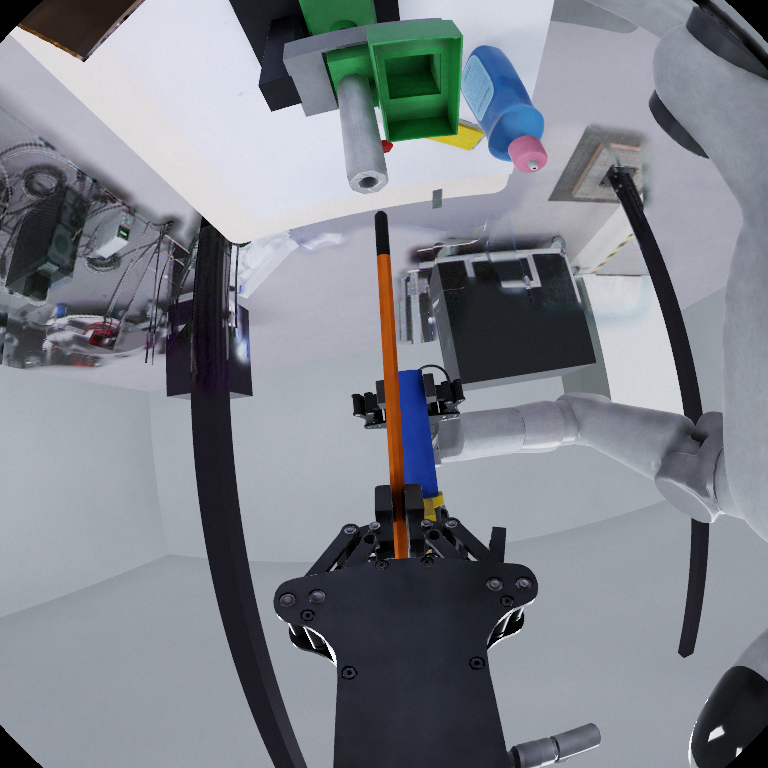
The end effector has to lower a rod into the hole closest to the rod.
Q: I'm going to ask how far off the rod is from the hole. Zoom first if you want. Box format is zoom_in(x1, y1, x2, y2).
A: zoom_in(320, 140, 450, 270)
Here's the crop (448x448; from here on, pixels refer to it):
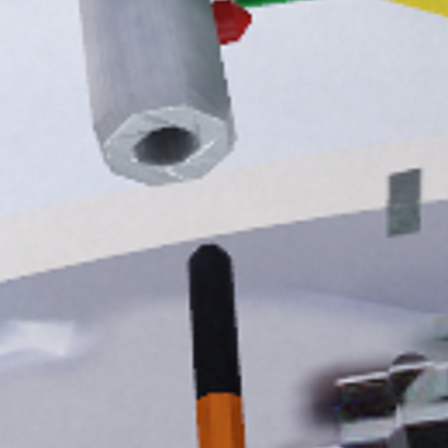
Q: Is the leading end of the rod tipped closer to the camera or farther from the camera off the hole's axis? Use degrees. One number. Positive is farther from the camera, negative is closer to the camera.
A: -4
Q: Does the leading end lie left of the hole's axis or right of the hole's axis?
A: Right
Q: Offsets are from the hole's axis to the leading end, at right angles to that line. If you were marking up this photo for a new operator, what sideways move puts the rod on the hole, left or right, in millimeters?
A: Left, 4 mm
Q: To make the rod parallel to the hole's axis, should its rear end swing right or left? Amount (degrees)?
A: 4° right
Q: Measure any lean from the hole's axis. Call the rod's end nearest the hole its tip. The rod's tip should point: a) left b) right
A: a
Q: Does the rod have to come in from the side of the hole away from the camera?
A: No
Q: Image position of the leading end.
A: (208, 249)
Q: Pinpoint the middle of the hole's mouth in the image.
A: (168, 148)
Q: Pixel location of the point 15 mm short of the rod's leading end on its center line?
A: (214, 329)
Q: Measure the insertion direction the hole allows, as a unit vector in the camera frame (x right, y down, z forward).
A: [-0.13, -0.98, 0.14]
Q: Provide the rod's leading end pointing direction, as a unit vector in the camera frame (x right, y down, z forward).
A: [-0.06, -1.00, 0.07]
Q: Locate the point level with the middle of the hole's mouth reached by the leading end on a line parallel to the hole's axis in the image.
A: (187, 124)
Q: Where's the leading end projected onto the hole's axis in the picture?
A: (187, 272)
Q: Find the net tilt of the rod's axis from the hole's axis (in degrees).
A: 6
